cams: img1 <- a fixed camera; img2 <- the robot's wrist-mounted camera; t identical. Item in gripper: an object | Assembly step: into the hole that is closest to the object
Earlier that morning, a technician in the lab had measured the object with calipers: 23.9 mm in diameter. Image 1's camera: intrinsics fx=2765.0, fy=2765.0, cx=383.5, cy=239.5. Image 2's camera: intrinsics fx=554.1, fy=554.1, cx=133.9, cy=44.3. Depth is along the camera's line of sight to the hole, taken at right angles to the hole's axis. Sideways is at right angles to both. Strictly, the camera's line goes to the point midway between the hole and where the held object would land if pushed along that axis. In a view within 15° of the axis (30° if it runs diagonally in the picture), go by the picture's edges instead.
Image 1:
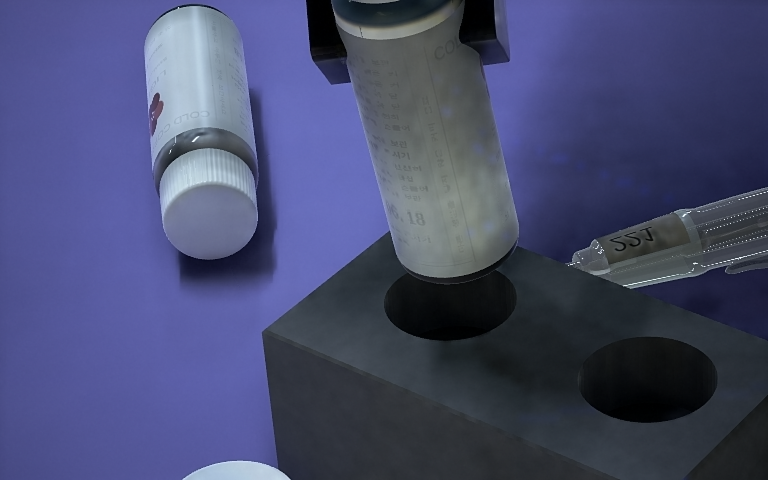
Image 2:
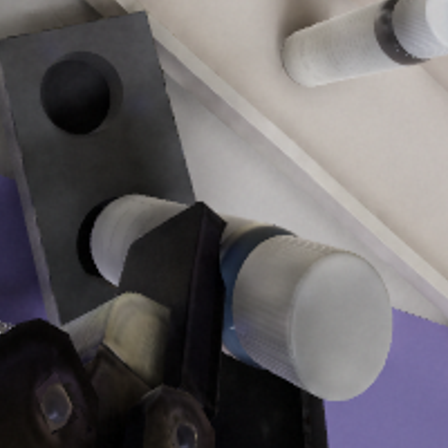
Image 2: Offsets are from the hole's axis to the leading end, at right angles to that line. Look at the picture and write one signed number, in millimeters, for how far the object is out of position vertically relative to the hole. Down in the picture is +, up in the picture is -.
-2 mm

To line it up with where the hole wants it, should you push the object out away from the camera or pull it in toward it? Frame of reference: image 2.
Push out

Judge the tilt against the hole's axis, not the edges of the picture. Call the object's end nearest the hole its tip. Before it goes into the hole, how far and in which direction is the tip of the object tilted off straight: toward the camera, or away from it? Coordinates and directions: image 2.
8° toward the camera

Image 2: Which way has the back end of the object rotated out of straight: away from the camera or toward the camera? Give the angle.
Away from the camera, 8°
